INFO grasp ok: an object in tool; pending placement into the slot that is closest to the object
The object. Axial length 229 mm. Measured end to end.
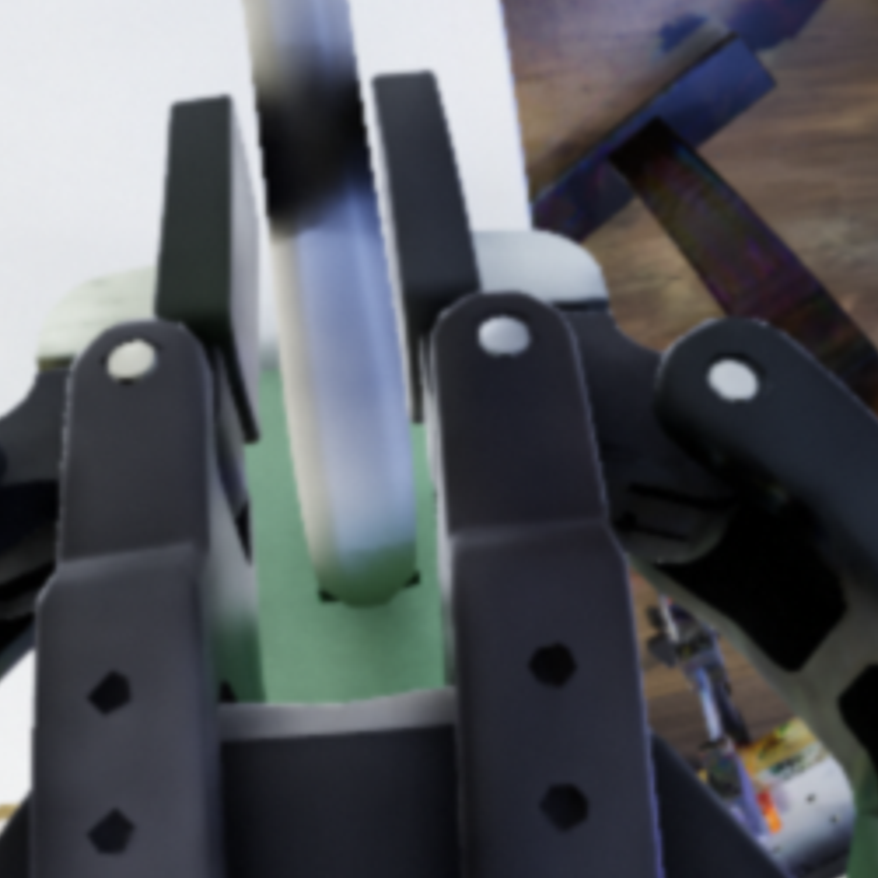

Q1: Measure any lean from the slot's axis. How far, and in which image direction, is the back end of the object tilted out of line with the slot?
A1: 6° to the right
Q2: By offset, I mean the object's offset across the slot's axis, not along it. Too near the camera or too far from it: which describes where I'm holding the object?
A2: Too near the camera.
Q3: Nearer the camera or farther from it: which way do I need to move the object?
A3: Farther from it.
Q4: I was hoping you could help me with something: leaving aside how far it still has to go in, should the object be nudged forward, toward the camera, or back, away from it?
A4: back
